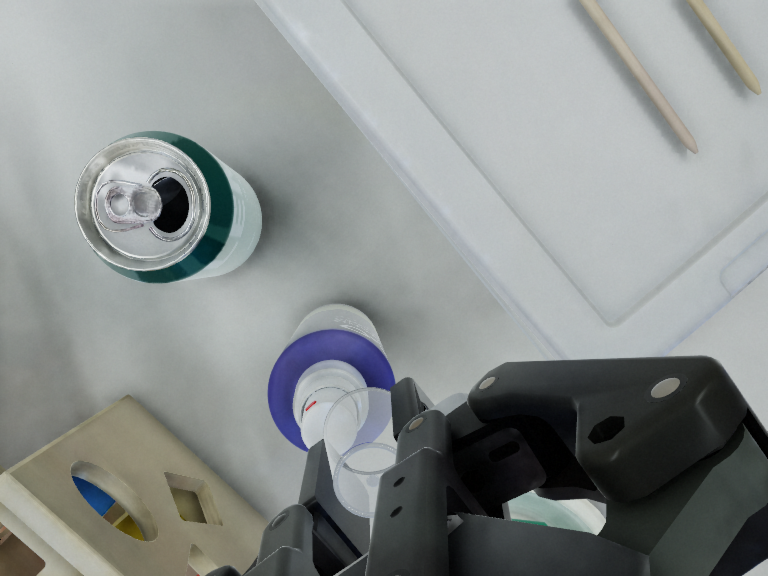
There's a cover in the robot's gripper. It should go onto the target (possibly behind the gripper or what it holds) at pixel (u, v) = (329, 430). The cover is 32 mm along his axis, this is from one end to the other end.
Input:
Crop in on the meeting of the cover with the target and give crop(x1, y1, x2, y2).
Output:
crop(260, 310, 490, 540)
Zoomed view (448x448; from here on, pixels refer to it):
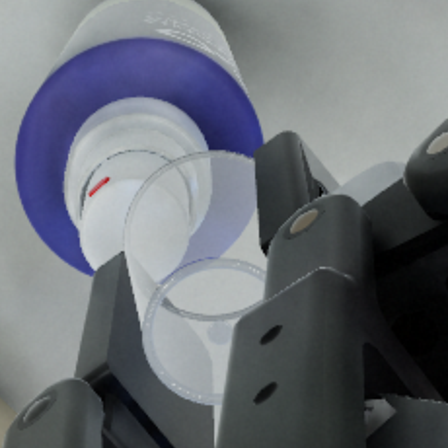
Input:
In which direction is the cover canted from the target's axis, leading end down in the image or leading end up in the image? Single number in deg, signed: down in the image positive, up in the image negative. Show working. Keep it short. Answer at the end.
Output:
Leading end at [213, 235]
30 mm back along its center line: [220, 328]
If it were straight, that would be at [221, 302]
The difference has a component of 27.1 px down in the image
At about 8.12 px/mm, that's 27.1 / 8.12 = 3.3 mm
Its back end leans asin(3.3 / 30) = 6° that way, so its leading end points up in the image
=> -6
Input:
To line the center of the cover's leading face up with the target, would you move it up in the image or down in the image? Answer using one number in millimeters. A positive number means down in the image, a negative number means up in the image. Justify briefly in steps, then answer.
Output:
Leading end at [213, 235], target at [134, 233]
Gap along the axis ≈ 18.7 mm
Pushed straight on, it lands at [209, 204]
Its miss has a component of 28.7 px up in the image
Scale that way ≈ 6.21 px/mm
Offset = 28.7 / 6.21 = 4.6 mm
=> +4.6
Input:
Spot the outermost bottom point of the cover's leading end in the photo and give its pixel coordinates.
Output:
[213, 319]
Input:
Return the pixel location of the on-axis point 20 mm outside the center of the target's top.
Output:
[130, 271]
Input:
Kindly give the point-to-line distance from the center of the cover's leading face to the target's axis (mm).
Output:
12.7
